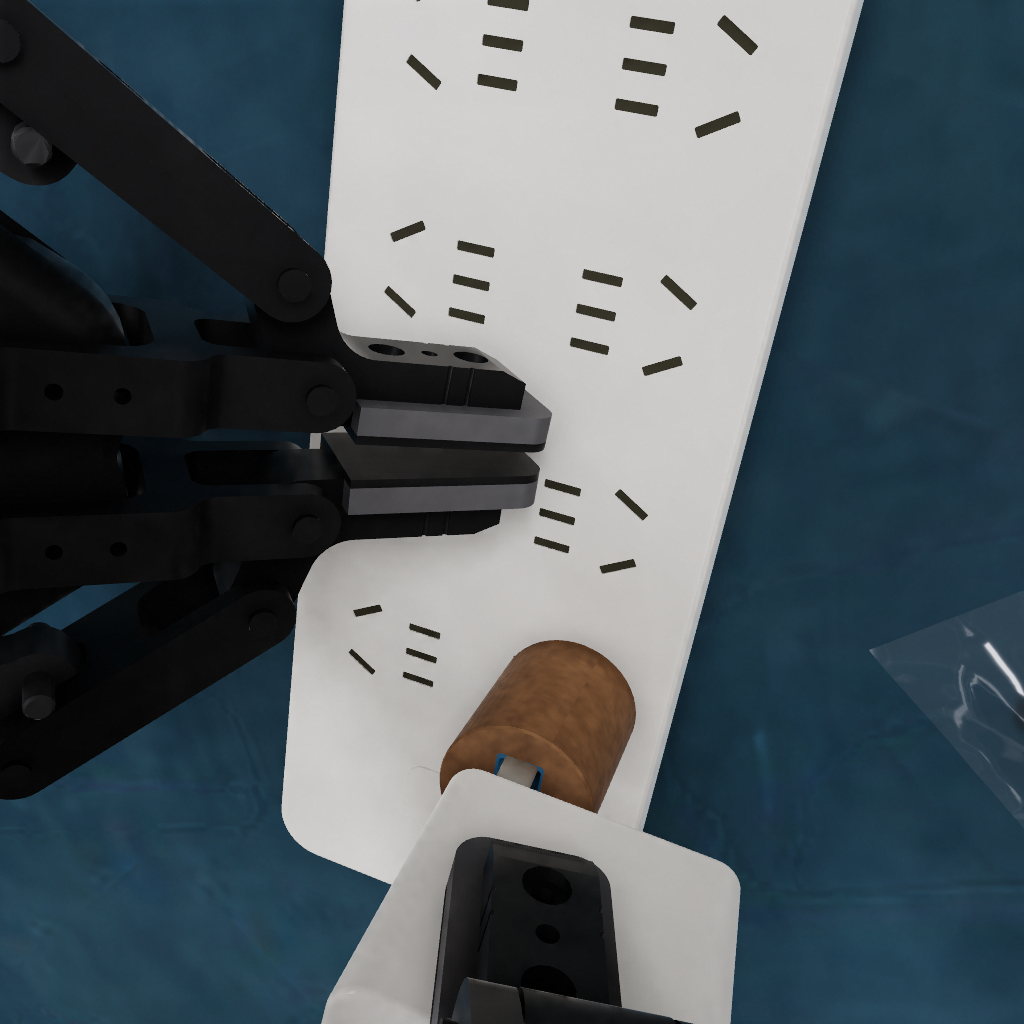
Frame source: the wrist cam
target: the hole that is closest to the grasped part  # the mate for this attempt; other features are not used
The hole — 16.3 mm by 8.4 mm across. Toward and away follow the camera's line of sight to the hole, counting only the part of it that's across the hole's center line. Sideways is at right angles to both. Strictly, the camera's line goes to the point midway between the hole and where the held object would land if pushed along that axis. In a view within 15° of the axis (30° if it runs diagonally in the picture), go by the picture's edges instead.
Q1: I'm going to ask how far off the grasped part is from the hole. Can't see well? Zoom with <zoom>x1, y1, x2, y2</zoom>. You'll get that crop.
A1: <zoom>400, 640, 620, 860</zoom>
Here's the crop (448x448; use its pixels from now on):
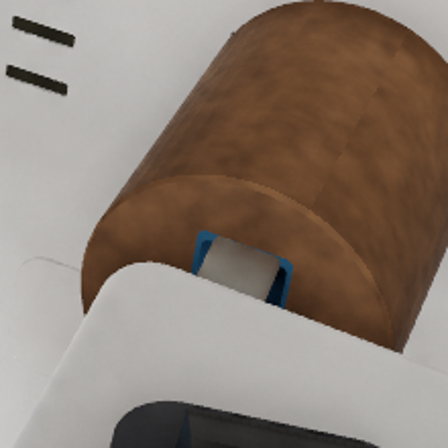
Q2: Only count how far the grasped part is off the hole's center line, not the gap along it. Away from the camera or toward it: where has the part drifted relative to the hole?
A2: Toward it
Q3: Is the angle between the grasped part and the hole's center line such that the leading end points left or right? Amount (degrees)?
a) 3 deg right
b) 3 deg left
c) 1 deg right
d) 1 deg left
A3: b
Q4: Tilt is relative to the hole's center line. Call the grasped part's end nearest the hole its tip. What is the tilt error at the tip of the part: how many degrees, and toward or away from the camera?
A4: 4° away from the camera
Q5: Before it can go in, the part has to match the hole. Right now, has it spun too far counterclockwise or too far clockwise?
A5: clockwise
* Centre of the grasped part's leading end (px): (230, 306)
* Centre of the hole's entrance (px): (231, 323)
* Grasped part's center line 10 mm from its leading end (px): (201, 372)
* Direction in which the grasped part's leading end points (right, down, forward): [0.26, -0.31, 0.91]
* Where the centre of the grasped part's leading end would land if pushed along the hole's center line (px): (242, 286)
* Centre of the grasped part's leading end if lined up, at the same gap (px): (219, 343)
